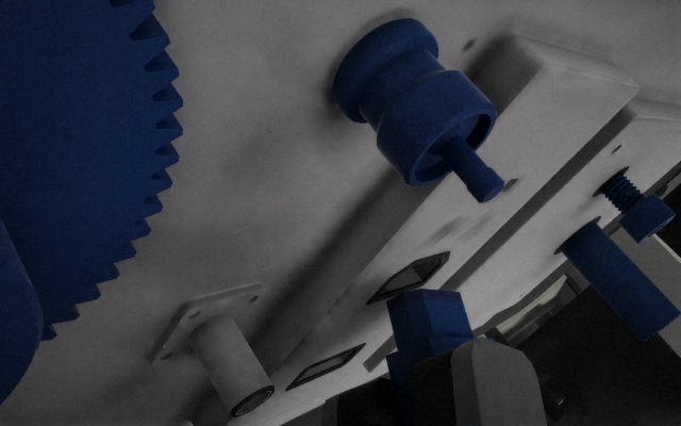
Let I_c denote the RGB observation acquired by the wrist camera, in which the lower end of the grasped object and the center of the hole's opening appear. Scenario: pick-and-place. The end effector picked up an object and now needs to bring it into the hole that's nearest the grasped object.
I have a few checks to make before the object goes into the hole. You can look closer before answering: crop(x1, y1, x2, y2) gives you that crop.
crop(350, 220, 520, 390)
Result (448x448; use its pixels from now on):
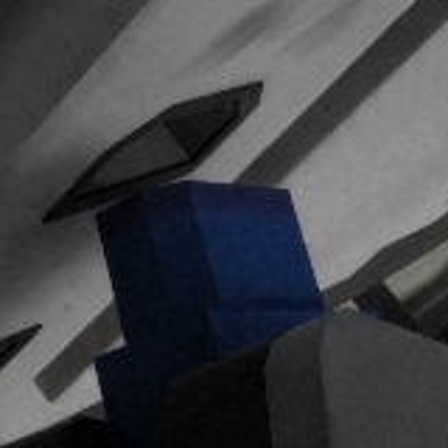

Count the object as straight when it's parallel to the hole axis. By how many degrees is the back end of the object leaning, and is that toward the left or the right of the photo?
22°, toward the left.

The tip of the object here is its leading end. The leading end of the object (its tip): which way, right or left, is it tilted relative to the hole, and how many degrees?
Right, 22°

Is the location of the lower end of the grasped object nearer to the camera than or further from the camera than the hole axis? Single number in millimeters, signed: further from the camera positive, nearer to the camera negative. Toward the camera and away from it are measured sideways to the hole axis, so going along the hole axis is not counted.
0.5

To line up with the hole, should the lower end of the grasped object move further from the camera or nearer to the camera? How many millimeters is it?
Nearer, 0.5 mm

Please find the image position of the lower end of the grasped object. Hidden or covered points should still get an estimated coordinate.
(203, 201)

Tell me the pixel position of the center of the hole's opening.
(166, 147)

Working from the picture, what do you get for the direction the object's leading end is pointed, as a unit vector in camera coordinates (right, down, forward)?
[-0.20, -0.89, 0.42]

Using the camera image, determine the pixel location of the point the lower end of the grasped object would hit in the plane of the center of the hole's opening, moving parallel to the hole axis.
(164, 151)
